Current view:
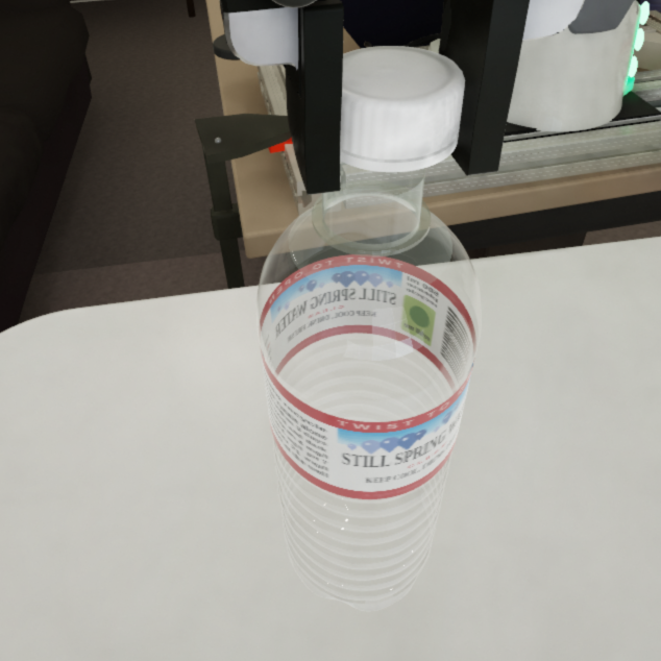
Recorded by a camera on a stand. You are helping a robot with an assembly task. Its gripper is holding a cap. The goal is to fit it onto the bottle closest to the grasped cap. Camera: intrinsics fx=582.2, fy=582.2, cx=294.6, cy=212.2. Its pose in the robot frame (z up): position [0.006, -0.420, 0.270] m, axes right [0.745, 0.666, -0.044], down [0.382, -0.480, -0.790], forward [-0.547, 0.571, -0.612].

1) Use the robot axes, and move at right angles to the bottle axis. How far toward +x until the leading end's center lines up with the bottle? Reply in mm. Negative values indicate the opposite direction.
-6.4
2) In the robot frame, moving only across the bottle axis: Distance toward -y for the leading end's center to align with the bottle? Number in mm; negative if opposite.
-3.9
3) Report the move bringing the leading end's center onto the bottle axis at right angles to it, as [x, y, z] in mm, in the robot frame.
[-6.4, 3.9, 0.0]
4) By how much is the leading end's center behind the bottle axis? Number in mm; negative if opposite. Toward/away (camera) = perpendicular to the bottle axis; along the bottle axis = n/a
-6.8
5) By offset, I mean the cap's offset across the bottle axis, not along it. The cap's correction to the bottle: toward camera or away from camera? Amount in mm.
Away from camera, 6.8 mm.
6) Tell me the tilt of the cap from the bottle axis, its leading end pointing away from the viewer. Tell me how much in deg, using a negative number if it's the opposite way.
0
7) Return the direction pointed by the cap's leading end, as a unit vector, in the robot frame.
[-0.01, 0.00, -1.00]
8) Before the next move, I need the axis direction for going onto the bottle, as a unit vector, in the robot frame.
[0.00, 0.00, -1.00]
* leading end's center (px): (388, 135)
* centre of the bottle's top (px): (370, 212)
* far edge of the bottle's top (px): (372, 179)
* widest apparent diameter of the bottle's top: 119 px
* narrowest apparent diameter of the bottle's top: 73 px
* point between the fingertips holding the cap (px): (387, 156)
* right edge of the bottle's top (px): (431, 215)
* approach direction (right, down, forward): [0.04, 0.79, 0.61]
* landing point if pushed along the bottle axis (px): (382, 230)
